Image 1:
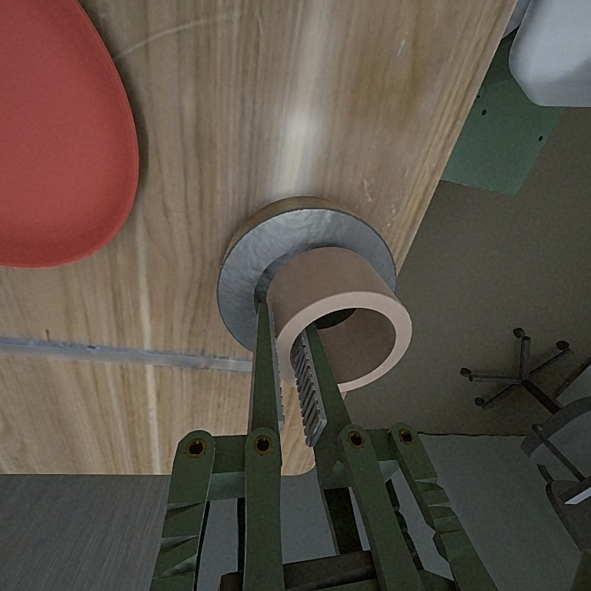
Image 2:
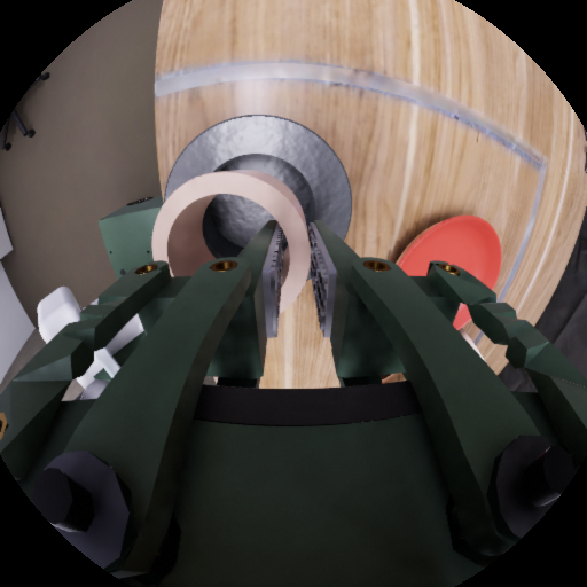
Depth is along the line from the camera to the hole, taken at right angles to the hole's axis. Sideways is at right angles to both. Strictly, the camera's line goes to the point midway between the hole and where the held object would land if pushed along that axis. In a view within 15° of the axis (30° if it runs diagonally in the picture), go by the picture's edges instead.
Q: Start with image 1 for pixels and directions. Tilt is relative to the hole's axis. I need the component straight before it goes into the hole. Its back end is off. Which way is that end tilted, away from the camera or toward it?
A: Away from the camera.
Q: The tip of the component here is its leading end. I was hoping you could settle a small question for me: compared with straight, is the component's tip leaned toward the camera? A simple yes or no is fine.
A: Yes
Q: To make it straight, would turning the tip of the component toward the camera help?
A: No
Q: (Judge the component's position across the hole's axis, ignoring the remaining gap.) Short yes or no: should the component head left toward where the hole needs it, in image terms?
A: Yes
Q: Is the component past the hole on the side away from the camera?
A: No
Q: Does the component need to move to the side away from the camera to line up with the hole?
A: Yes
